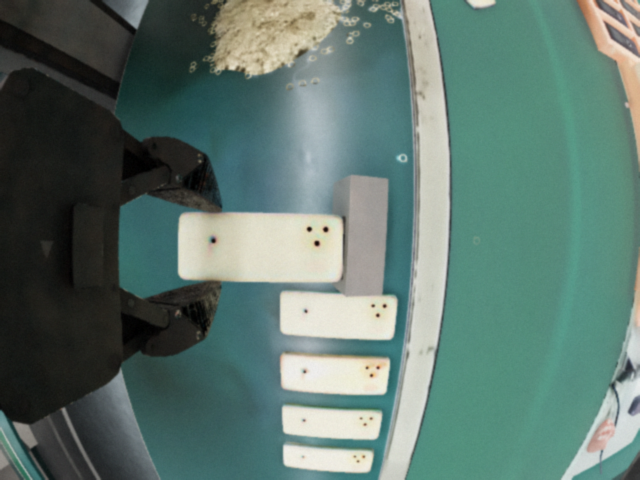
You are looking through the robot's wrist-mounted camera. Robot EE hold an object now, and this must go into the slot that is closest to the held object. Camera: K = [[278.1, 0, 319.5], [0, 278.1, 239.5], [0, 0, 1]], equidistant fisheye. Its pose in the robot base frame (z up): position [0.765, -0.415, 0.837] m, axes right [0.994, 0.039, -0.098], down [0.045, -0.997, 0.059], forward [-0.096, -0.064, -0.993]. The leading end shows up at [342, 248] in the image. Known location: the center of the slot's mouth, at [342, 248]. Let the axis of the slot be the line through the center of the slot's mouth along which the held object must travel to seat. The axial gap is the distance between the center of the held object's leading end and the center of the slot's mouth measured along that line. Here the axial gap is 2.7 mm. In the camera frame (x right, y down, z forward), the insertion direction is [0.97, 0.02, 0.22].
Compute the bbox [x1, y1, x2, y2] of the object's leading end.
[340, 217, 343, 279]
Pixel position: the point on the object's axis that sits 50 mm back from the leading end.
[274, 247]
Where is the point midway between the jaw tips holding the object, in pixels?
[217, 246]
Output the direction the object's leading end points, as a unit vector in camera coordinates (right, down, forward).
[0.99, 0.02, 0.16]
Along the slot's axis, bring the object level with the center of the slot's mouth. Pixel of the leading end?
[345, 248]
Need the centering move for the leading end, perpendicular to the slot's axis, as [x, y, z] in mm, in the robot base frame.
[-2.3, -0.9, -7.0]
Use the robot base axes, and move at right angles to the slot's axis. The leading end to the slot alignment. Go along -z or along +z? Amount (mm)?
Unclear from this view: somewhere between 12.0 mm -z and 1.0 mm -z. I'd look again from closer, or from another side.
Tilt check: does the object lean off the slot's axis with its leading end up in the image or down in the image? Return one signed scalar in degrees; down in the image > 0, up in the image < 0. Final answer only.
0
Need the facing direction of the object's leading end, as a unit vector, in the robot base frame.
[0.97, 0.01, -0.26]
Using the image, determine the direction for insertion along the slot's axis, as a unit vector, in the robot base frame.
[0.95, 0.00, -0.32]
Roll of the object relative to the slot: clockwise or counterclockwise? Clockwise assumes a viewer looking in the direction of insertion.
counterclockwise
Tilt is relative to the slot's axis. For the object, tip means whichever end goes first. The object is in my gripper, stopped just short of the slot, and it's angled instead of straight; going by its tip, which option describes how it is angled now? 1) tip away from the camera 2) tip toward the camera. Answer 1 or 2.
2
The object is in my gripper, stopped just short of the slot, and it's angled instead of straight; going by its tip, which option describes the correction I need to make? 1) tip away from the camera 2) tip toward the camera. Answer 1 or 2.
1
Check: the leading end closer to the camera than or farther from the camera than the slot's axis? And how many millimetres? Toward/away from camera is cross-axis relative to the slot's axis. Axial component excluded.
Unclear from this view: somewhere between 17.0 mm closer and 6.0 mm closer. A closer look or another angle would help.
